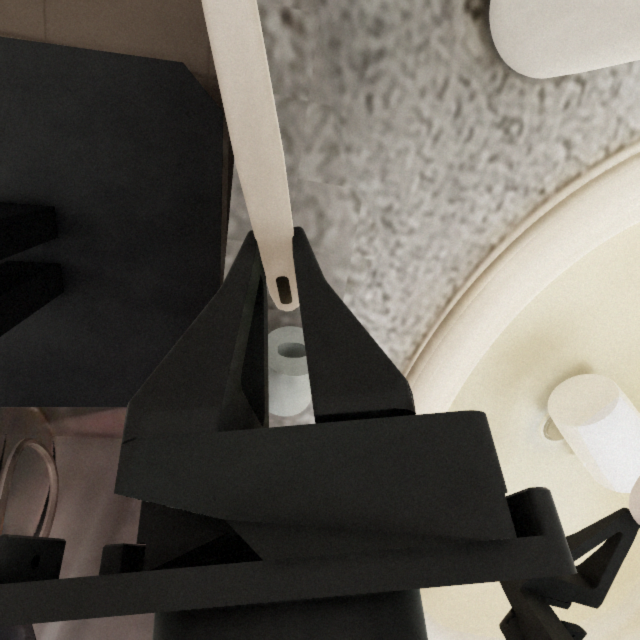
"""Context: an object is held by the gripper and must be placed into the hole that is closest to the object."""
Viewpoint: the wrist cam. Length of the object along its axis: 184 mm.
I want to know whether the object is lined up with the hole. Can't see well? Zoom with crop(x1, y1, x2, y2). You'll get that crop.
crop(190, 220, 360, 390)
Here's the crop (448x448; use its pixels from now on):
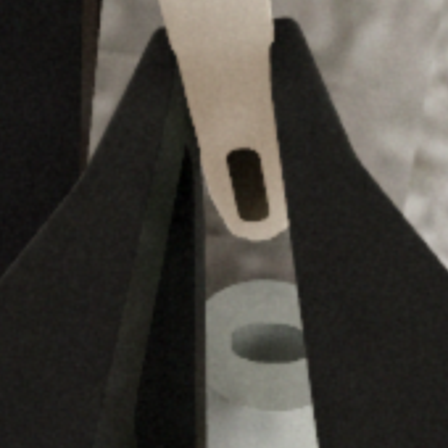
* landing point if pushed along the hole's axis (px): [244, 329]
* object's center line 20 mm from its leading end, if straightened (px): [276, 137]
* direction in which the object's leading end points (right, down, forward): [0.04, 0.51, 0.86]
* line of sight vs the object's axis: 33°

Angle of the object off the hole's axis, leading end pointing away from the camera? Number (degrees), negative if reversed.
11

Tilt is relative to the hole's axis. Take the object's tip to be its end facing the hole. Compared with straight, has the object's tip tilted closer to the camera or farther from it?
Farther from the camera.
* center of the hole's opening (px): [270, 342]

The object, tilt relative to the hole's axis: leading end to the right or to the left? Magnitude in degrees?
11° right
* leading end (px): [260, 231]

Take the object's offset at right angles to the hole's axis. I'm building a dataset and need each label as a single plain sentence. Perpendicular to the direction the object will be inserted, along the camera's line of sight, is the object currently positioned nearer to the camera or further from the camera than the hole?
It is positioned further from the camera.
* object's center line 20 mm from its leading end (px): [245, 154]
